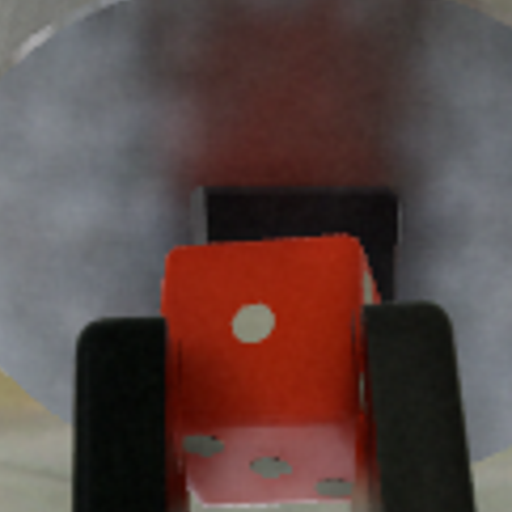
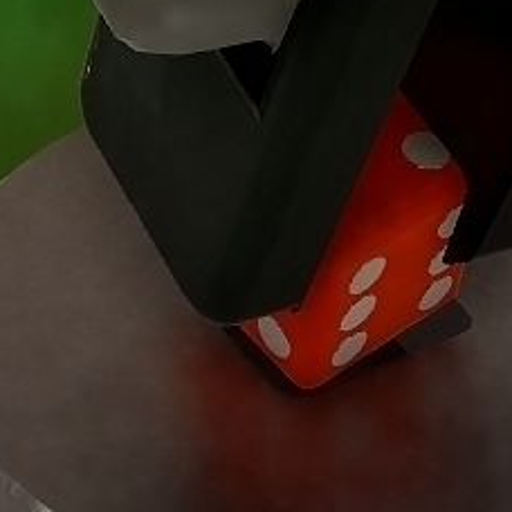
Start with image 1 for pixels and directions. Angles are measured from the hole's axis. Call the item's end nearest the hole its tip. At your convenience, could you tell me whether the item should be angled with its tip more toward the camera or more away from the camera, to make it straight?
Away
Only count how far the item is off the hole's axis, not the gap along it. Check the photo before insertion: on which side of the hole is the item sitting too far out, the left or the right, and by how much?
The left, 1 mm
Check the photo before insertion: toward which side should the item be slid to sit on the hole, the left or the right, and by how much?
The right, 1 mm
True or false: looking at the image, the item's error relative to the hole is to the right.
False
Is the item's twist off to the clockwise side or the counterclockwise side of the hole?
counterclockwise
